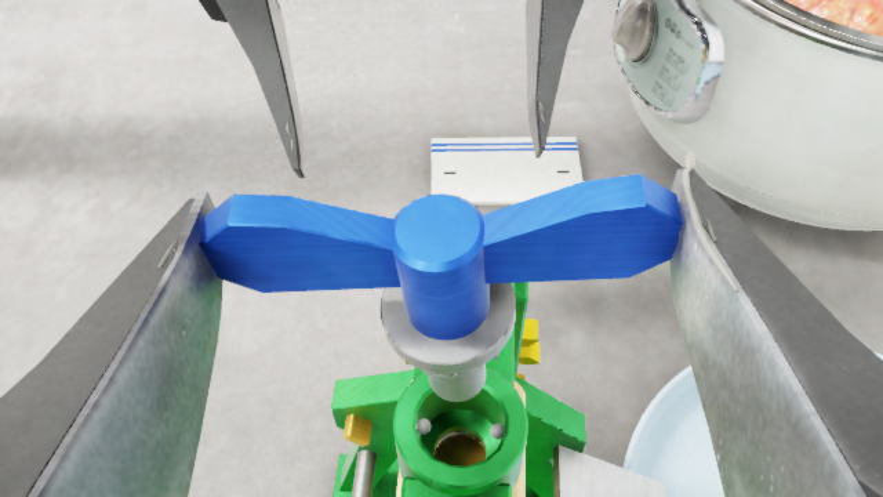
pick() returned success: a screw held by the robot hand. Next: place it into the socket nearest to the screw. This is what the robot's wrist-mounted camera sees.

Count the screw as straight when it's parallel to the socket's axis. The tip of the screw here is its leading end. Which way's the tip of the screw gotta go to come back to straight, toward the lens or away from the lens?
Toward
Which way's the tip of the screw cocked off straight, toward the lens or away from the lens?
Away
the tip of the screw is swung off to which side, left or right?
right
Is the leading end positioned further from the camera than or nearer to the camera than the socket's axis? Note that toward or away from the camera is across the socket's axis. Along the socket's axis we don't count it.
Further
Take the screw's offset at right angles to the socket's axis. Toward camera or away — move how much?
3 mm toward the camera.
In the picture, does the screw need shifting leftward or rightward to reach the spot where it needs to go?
It needs shifting rightward.
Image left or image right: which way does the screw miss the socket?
Image left
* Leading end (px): (457,378)
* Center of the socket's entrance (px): (460,421)
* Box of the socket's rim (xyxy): [415, 380, 505, 465]
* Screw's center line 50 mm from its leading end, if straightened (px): (460,229)
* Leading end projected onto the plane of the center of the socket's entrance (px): (457,407)
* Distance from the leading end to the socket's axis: 3 mm
